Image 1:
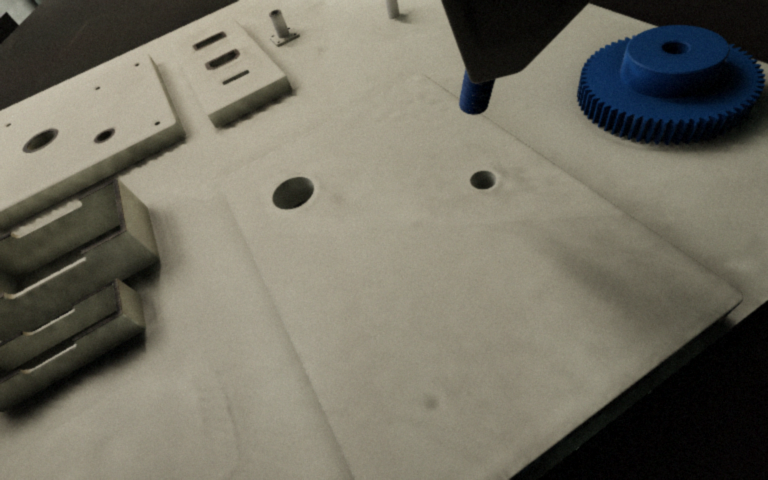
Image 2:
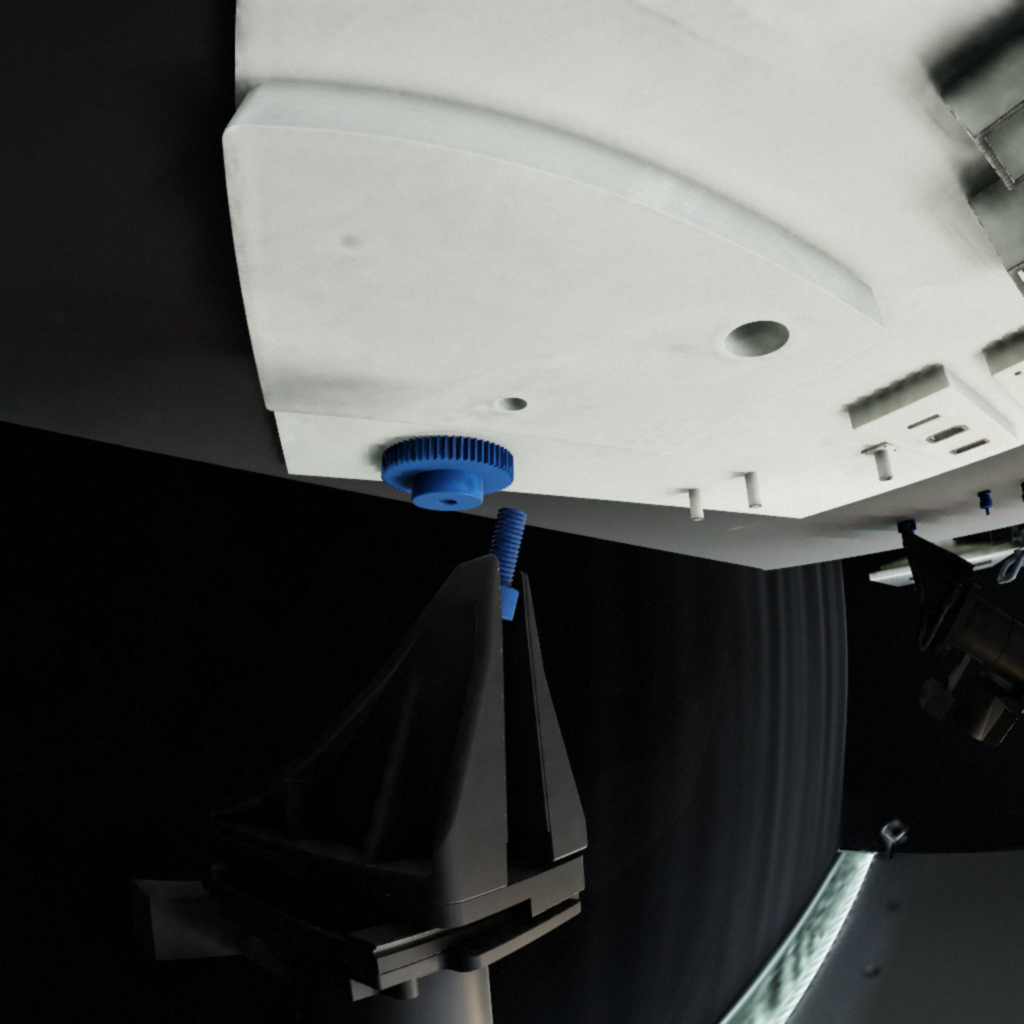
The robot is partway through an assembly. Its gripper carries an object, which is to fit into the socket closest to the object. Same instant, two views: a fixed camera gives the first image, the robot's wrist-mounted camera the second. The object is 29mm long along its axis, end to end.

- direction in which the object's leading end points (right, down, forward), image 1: [0.02, 0.47, 0.88]
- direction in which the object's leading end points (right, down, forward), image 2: [0.23, -0.95, 0.23]
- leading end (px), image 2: (513, 512)
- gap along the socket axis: 35 mm
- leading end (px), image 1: (473, 104)
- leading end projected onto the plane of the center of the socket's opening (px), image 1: (476, 188)
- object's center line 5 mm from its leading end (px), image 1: (476, 90)
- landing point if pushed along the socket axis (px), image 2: (511, 397)
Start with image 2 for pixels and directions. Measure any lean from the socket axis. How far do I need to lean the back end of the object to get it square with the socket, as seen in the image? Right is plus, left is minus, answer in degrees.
14°
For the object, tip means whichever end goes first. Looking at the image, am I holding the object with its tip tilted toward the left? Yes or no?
No
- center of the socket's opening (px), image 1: (483, 179)
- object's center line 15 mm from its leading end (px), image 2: (500, 566)
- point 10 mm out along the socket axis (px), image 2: (512, 435)
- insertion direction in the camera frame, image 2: [-0.02, -0.97, 0.24]
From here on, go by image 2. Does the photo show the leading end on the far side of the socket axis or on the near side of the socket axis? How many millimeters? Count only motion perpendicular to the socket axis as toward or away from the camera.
near side, 5 mm
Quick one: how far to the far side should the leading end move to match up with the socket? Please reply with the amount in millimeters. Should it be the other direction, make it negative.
5
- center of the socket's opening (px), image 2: (511, 404)
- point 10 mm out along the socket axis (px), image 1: (483, 158)
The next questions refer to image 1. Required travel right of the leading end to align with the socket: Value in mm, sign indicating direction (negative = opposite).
2
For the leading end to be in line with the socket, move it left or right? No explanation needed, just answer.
right
